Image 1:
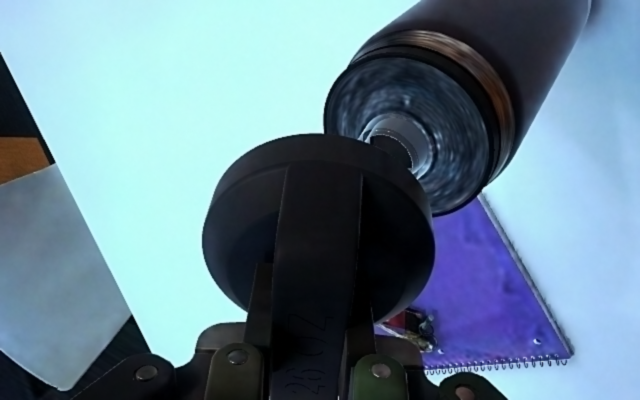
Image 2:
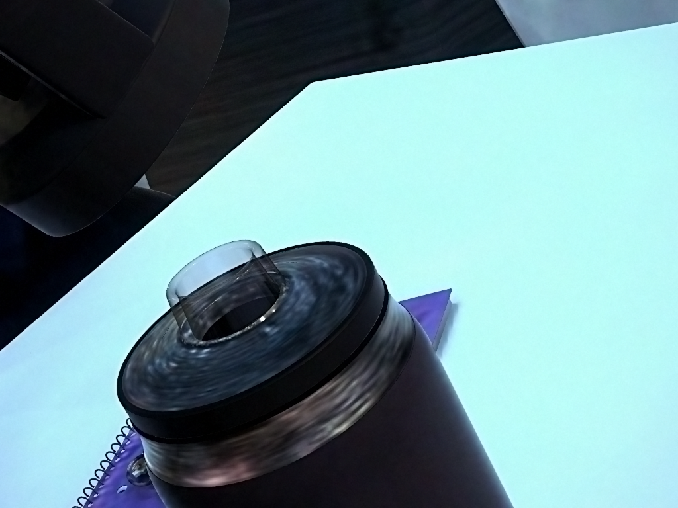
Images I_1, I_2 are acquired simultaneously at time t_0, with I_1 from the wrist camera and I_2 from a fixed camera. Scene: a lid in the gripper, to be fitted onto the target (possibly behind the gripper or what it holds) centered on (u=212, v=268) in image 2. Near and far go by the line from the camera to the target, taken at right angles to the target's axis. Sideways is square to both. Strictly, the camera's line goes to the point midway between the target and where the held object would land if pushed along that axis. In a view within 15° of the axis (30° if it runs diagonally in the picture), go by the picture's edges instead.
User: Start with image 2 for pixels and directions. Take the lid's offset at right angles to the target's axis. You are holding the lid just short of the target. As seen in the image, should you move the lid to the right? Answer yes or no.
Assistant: No
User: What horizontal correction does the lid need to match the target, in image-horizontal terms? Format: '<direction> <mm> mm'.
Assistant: left 2 mm
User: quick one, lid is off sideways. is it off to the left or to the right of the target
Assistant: to the right
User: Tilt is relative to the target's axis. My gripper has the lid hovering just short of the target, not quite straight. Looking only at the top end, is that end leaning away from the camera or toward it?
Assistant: Toward the camera.
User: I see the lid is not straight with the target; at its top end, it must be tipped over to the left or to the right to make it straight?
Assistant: It must be tipped to the right.
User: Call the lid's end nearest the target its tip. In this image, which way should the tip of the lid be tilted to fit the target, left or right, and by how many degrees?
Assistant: Left, 25 degrees
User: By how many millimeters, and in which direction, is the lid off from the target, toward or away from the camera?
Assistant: 2 mm away from the camera
